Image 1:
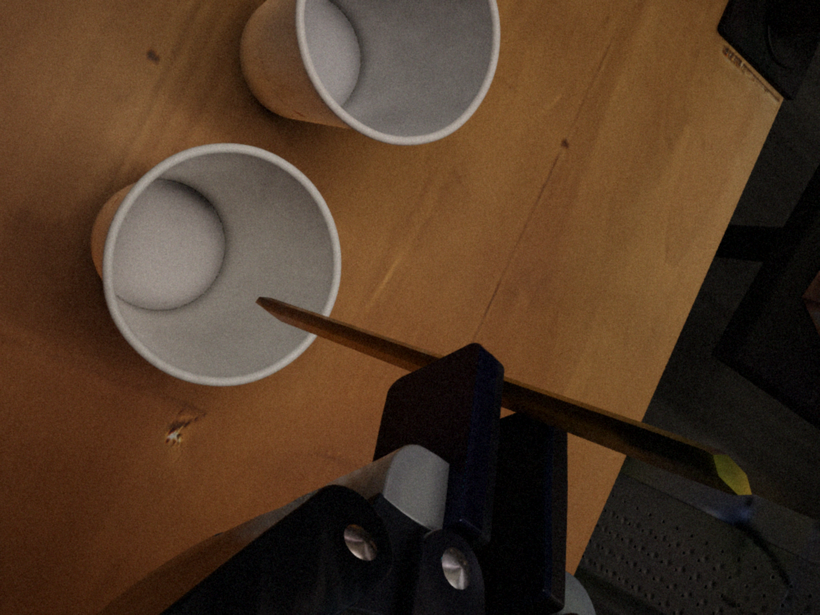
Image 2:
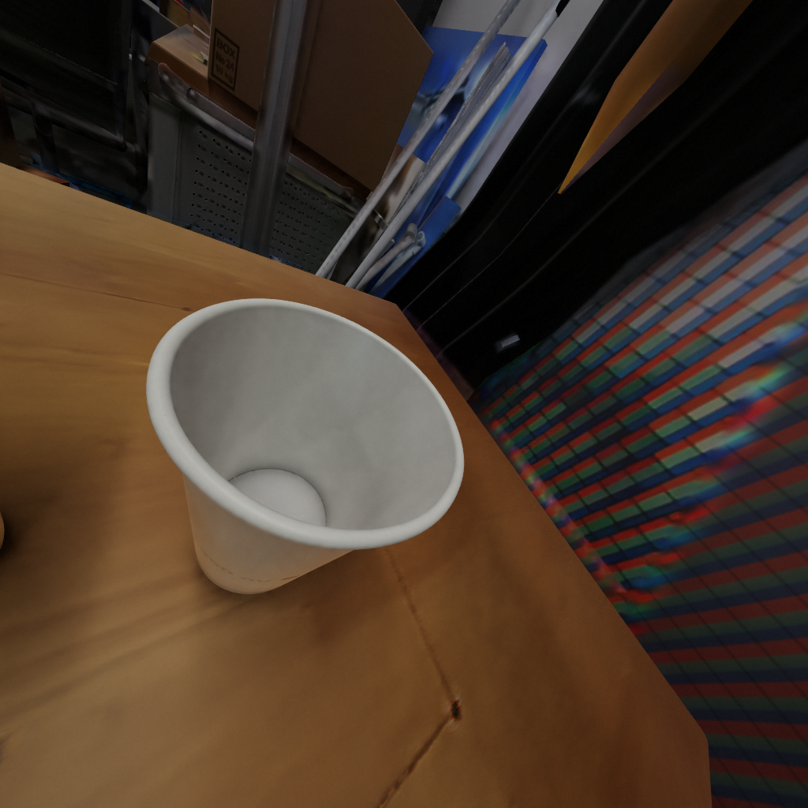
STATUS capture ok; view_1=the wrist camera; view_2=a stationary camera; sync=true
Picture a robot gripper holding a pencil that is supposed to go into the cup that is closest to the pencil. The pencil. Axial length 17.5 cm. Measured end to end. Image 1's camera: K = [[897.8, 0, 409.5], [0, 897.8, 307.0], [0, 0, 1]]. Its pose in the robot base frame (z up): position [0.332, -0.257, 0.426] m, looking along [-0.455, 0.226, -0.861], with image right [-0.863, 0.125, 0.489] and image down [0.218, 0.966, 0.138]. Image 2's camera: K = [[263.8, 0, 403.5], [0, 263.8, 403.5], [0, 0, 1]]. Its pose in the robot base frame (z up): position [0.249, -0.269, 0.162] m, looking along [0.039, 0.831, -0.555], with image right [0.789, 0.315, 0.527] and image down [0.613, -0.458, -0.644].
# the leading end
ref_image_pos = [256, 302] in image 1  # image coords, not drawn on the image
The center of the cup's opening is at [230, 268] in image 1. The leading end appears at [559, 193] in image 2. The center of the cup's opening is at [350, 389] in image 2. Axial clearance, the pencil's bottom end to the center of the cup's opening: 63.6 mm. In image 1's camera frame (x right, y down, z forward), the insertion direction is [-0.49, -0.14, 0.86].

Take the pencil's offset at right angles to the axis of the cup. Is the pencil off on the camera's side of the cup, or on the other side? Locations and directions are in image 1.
the camera's side
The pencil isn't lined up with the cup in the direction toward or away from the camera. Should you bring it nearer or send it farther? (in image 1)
Farther
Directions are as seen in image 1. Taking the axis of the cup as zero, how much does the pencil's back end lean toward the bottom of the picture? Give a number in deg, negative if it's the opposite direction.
-0.5
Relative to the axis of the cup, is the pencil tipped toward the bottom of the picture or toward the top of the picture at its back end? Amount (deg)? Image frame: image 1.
0.5° up
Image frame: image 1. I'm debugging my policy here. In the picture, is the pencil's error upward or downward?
Downward
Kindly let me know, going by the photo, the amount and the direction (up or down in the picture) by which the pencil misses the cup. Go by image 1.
Down, 7.9 mm
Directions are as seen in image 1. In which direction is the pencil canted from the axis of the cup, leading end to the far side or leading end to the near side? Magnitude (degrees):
0.4° to the near side
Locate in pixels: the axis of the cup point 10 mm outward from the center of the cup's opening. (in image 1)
[239, 270]
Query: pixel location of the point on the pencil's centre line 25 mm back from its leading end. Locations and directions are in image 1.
[288, 314]
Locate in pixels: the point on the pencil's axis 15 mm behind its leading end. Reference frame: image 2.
[645, 83]
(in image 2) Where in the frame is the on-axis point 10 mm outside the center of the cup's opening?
[364, 366]
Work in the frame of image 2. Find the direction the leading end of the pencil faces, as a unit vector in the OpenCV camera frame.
[-0.52, 0.65, 0.56]
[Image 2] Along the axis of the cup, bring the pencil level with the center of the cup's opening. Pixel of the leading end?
[386, 414]
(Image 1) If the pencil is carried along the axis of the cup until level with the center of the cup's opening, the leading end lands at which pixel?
[195, 279]
